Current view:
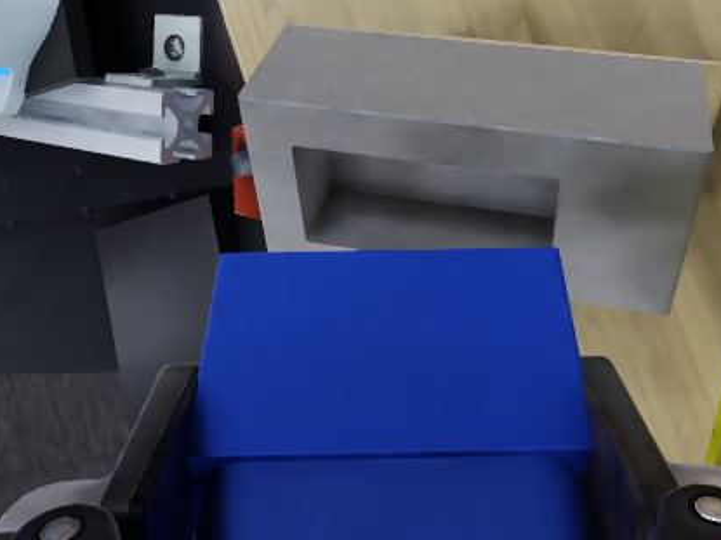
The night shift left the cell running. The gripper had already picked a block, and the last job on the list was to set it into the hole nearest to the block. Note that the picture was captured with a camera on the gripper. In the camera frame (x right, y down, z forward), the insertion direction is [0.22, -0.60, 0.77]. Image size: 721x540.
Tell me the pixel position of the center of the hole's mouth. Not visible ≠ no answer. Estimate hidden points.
(422, 213)

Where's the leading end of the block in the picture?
(391, 297)

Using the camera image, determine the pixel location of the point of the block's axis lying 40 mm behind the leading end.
(392, 506)

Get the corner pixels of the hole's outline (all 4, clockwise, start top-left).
(291, 145), (560, 179), (548, 278), (305, 241)

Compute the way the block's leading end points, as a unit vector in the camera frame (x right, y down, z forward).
[-0.02, -0.69, 0.72]

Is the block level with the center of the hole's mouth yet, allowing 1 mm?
no

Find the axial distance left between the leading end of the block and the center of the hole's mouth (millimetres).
41 mm

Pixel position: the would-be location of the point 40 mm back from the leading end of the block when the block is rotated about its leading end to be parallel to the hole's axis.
(331, 488)

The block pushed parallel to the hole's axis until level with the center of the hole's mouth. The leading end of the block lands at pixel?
(431, 165)

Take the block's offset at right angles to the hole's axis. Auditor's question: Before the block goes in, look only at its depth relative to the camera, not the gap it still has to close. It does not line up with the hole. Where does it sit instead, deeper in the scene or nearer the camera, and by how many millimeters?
Nearer the camera, 16 mm

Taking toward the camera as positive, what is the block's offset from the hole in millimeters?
16 mm

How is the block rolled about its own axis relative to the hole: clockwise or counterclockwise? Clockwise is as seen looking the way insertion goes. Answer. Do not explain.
clockwise

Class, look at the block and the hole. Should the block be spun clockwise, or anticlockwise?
anticlockwise

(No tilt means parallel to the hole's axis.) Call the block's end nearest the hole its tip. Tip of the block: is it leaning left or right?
Left.

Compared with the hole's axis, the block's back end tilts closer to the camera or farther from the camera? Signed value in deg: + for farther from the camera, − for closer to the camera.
+3

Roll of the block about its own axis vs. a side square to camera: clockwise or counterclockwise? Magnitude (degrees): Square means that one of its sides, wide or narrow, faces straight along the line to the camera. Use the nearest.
counterclockwise, 1 deg
